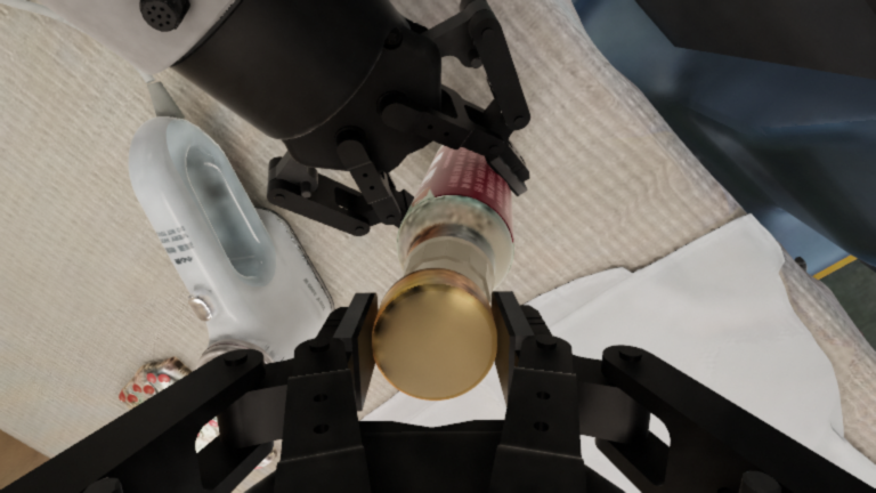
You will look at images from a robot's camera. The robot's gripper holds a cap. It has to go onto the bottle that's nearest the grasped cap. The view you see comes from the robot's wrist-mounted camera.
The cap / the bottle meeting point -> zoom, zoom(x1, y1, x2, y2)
zoom(350, 200, 530, 380)
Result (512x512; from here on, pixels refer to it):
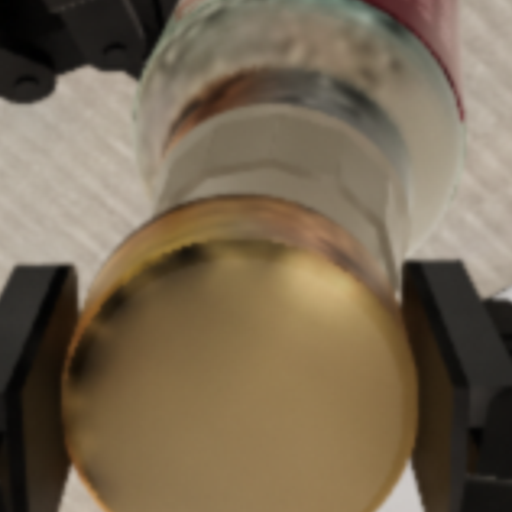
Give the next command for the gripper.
Tilt the cap's rear end 4 degrees to the left and 15 degrees further from the camera, pivoting on its leading end. Shift the cap 1.4 mm to the right and 2.3 mm nearer to the camera. Then slide it straight on.
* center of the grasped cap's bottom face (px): (241, 349)
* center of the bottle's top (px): (267, 273)
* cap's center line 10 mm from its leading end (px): (240, 382)
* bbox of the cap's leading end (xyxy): [77, 192, 404, 498]
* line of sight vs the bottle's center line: 33 degrees
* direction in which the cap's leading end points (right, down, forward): [0.00, -0.22, 0.98]
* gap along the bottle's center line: 14.6 mm
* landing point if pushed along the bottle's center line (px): (254, 285)
